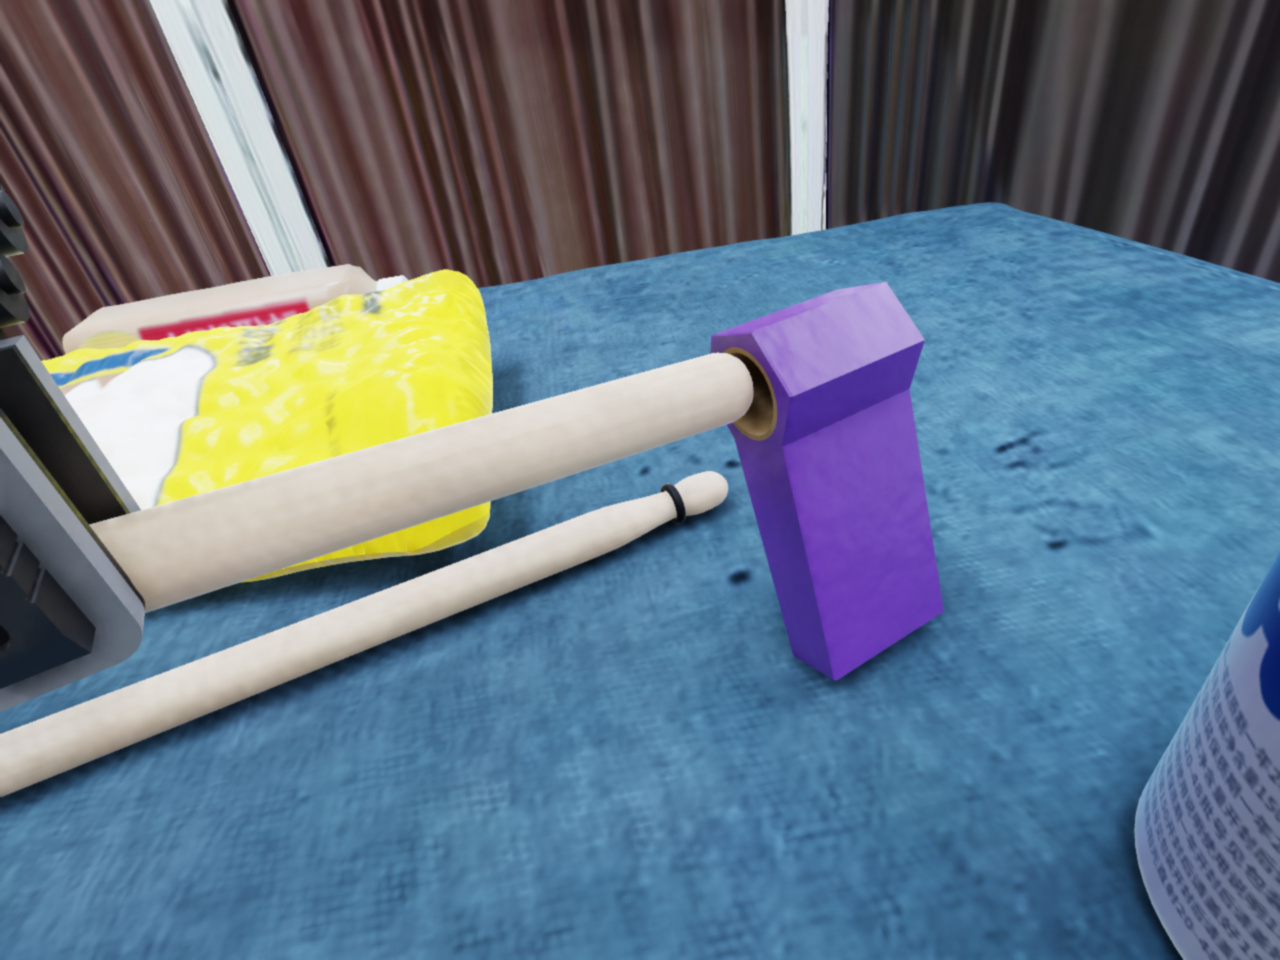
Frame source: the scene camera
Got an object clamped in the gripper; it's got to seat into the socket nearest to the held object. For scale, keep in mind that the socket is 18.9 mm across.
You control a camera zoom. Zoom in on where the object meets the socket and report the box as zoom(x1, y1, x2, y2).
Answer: zoom(570, 250, 870, 550)
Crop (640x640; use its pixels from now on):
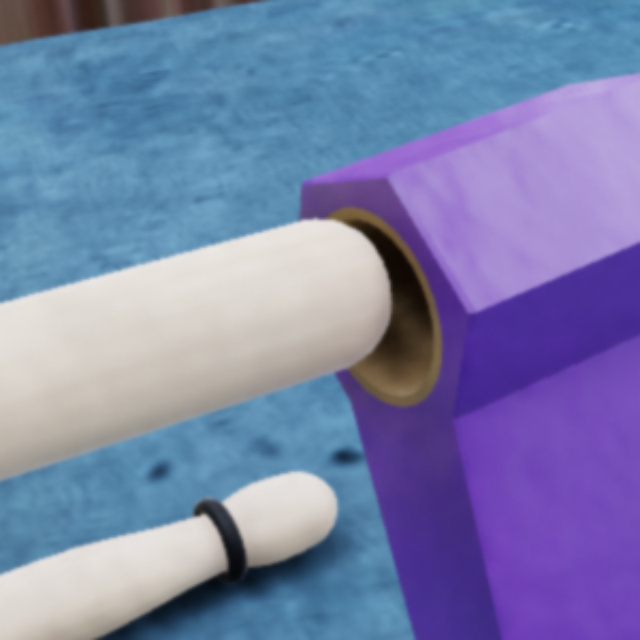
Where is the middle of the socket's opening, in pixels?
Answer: (373, 309)
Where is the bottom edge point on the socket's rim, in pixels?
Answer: (407, 395)
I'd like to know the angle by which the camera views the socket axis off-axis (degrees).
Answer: 58.1 degrees
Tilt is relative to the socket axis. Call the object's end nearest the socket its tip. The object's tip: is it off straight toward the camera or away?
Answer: Away, by 2.7°.
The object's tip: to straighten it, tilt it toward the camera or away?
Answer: Toward, by 2.7°.
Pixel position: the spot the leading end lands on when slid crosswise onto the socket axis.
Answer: (360, 314)
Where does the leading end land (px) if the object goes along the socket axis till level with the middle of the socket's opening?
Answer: (379, 277)
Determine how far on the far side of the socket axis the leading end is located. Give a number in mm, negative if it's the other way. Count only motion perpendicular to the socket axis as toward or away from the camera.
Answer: -3.1
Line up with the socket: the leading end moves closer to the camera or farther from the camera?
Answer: farther
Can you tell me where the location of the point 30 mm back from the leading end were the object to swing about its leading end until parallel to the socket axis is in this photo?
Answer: (104, 388)
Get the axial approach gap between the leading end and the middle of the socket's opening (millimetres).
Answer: 1.7 mm
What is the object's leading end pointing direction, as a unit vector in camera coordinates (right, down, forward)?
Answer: [0.87, -0.30, 0.40]
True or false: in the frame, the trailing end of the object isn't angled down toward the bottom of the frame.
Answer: True
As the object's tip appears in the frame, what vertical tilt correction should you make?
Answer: Tip tilted up
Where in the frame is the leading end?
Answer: (365, 283)
